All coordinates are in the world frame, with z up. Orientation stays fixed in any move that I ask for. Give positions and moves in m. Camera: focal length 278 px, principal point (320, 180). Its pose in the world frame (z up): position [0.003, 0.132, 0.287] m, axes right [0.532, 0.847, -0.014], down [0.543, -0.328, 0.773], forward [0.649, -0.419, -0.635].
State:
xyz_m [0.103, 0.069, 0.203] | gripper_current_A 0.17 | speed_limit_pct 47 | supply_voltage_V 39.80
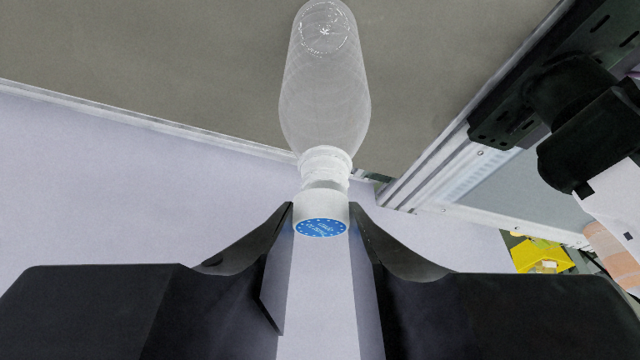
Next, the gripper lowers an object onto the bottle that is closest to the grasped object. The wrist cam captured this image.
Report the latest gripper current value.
0.17 A

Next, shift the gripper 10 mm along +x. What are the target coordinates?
[0.113, 0.069, 0.203]

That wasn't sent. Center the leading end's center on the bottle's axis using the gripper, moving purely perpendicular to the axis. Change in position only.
[-0.001, 0.003, 0.000]
